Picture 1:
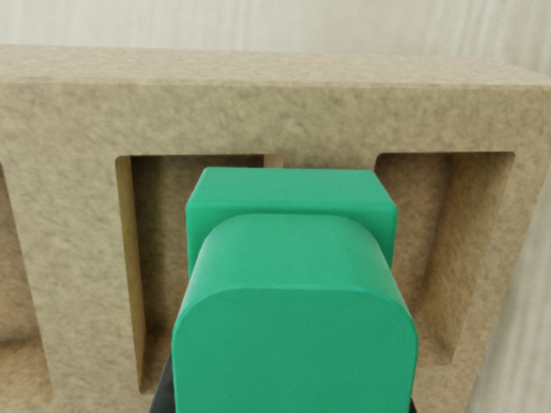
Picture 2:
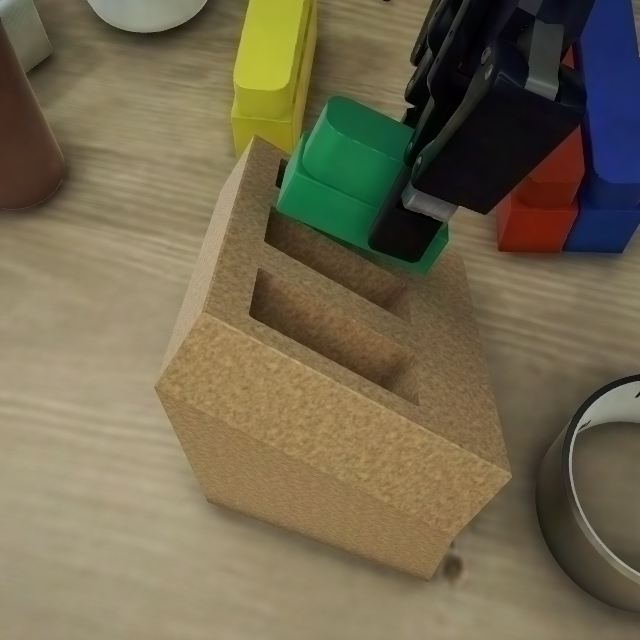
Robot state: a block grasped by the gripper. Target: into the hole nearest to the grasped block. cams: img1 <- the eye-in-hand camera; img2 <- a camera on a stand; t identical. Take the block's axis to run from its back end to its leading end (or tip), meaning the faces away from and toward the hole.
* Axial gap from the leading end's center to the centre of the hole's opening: 12.0 mm
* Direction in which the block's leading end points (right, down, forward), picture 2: [-0.41, 0.66, 0.63]
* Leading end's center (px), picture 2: (354, 220)

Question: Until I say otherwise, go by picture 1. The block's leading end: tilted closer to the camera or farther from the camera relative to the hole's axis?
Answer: Farther

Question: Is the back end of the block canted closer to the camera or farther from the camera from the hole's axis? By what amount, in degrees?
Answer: Closer, 8°
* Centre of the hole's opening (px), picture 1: (203, 287)
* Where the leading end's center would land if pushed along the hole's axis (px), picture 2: (338, 243)
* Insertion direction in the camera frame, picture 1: [-0.17, -0.46, 0.87]
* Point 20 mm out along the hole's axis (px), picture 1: (207, 353)
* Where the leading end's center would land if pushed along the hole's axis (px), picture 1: (274, 279)

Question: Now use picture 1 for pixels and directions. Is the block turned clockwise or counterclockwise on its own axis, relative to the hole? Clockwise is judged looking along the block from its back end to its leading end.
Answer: Counterclockwise

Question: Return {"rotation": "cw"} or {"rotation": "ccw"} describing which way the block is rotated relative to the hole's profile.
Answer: {"rotation": "ccw"}
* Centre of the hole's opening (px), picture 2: (340, 263)
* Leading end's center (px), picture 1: (284, 314)
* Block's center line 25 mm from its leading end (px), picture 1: (286, 406)
